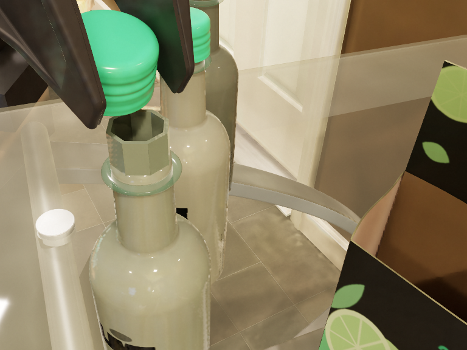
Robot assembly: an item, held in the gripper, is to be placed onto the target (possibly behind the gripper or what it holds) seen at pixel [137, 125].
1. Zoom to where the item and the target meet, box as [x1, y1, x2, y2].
[0, 10, 260, 270]
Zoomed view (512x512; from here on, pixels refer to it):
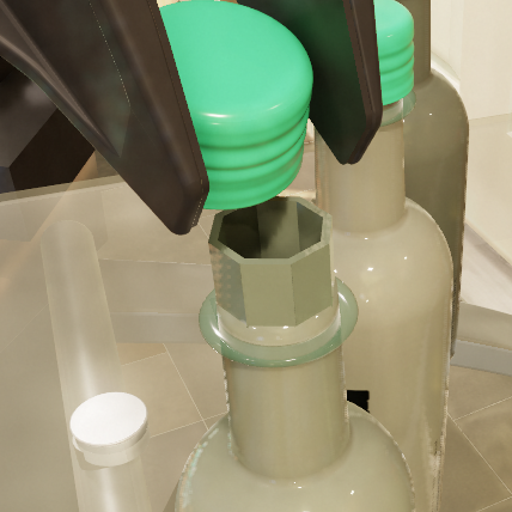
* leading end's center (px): (213, 145)
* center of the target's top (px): (271, 228)
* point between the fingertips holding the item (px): (289, 173)
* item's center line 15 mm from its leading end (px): (218, 62)
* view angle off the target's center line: 55 degrees
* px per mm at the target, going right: 6.3
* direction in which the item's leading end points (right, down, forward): [-0.23, 0.59, 0.77]
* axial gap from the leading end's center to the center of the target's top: 18.4 mm
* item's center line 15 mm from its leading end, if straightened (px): (200, 46)
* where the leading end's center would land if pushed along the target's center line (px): (226, 248)

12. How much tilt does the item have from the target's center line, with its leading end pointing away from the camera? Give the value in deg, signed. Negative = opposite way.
+14

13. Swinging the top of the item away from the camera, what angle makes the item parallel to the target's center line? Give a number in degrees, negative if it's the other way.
+14

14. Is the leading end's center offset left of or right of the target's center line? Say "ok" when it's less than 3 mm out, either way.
left

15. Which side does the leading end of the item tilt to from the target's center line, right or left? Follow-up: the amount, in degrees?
left, 8 degrees

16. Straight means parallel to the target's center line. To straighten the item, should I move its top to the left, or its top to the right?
Top to the left

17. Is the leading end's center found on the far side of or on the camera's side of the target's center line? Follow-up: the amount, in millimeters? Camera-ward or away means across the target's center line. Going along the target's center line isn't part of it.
camera's side, 4.4 mm

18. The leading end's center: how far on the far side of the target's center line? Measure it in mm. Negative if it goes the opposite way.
-4.4
